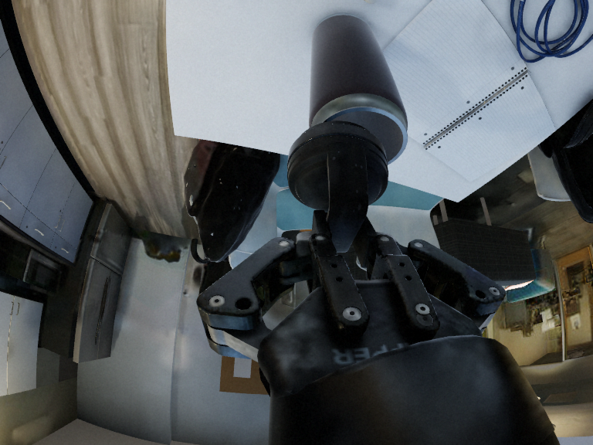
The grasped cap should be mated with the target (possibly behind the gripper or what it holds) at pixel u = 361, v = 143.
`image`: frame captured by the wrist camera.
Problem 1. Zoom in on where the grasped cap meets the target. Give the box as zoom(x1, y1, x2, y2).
zoom(250, 70, 480, 300)
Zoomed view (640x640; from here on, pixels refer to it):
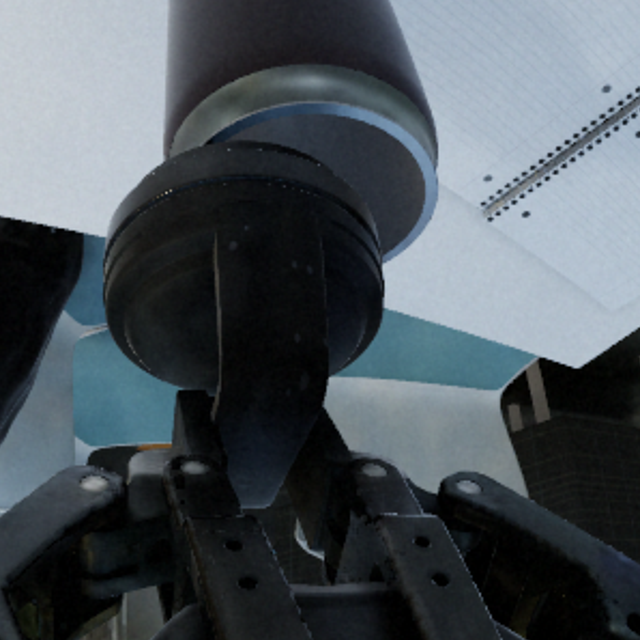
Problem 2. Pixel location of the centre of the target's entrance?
[308, 204]
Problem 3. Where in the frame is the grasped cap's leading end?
[240, 234]
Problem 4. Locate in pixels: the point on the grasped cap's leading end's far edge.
[250, 307]
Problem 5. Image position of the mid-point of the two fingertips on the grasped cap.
[241, 427]
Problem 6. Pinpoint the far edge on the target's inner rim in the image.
[310, 277]
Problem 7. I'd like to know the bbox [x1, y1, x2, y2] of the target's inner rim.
[189, 113, 426, 276]
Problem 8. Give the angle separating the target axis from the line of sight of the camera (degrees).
47.4°
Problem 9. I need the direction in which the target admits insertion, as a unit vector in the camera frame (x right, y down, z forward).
[0.06, -0.90, 0.43]
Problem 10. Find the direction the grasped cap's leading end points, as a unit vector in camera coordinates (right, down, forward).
[0.06, -0.87, 0.48]
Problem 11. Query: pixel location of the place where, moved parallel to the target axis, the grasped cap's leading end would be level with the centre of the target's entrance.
[240, 216]
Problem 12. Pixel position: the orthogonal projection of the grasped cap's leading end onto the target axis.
[310, 223]
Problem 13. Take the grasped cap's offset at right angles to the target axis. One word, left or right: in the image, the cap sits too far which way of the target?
left
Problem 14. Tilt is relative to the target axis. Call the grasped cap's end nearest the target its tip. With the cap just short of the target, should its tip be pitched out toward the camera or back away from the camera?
Out toward the camera
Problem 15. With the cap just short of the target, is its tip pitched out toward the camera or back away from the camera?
Back away from the camera
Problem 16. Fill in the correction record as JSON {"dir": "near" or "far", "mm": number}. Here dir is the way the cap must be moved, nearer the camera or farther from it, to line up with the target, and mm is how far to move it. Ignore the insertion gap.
{"dir": "near", "mm": 2.9}
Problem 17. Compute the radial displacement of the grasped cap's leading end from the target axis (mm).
20.7 mm
